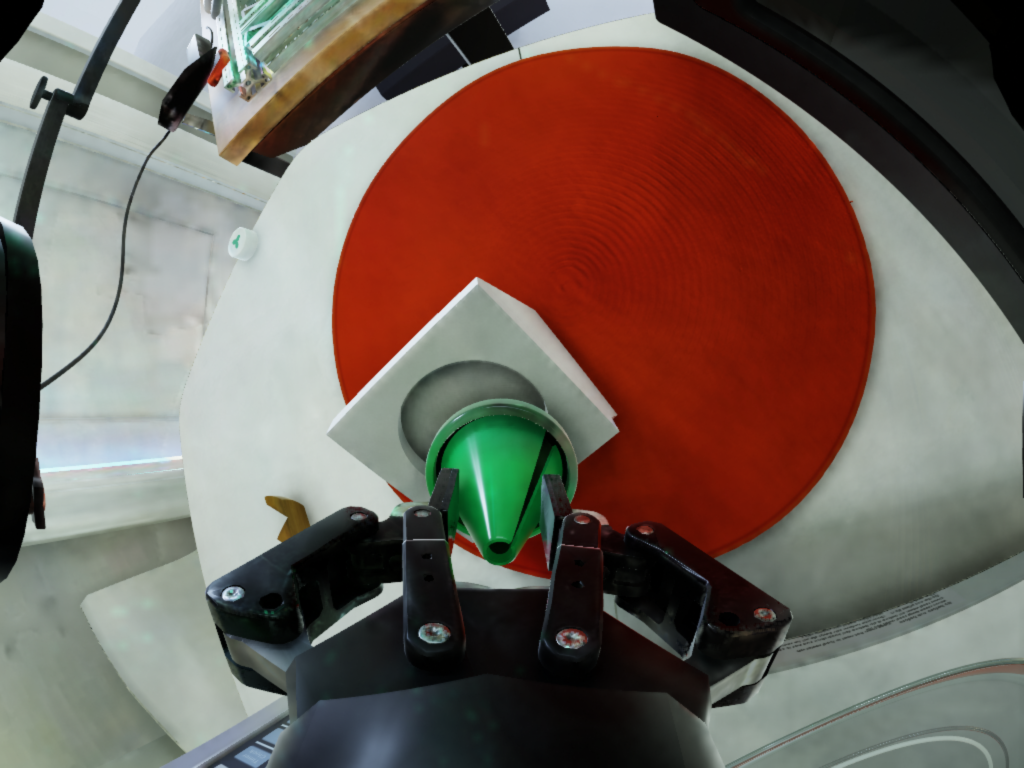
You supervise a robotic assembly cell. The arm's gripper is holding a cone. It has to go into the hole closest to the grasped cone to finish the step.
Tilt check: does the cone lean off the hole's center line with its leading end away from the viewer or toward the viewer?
Away
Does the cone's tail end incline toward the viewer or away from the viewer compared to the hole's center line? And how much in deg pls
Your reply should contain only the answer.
Toward, 12.3°
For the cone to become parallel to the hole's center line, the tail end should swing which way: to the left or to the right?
Right
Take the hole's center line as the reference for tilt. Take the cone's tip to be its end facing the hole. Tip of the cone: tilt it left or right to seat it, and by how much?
Left by 4.4°
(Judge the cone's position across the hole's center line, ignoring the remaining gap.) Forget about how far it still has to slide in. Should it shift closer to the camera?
Yes
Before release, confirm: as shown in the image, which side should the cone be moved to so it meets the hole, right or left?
Left
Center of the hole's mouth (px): [473, 430]
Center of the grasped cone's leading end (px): [501, 469]
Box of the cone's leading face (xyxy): [428, 398, 575, 532]
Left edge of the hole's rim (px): [398, 437]
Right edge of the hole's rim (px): [549, 423]
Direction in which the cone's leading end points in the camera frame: [-0.01, -0.23, 0.97]
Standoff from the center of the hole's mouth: 9 mm
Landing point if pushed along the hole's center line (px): [500, 459]
